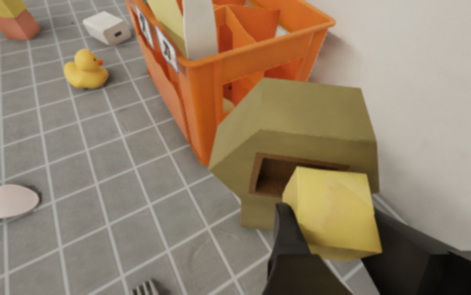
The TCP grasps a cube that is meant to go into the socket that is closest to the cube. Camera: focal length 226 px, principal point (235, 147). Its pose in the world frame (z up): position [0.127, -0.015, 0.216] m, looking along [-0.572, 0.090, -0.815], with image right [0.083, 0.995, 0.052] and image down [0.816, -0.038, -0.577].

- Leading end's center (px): (319, 183)
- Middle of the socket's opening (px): (292, 181)
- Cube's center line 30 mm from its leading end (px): (326, 242)
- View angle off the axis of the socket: 62°
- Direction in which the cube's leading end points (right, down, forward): [0.10, -0.84, 0.53]
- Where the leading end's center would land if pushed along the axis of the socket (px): (319, 180)
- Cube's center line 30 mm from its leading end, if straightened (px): (325, 241)
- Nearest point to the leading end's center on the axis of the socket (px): (292, 185)

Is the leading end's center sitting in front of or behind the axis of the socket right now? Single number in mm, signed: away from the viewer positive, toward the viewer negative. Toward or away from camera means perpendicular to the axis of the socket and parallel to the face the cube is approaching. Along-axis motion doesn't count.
-1.1

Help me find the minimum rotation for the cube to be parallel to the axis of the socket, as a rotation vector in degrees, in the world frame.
[-1, -3, -2]

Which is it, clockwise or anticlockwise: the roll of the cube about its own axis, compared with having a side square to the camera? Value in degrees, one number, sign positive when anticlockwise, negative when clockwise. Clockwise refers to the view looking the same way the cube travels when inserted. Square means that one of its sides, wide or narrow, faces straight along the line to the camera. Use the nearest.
-22

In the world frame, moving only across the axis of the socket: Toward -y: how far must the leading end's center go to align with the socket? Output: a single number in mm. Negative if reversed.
13.1

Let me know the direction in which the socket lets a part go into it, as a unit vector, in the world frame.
[-0.98, 0.21, 0.00]

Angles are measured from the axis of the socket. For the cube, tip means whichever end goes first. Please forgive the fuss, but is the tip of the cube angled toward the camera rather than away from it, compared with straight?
Yes

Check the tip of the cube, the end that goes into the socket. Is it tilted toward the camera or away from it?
Toward the camera

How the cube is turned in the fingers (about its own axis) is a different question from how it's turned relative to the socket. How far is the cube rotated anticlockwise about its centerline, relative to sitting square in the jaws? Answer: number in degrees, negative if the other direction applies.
0
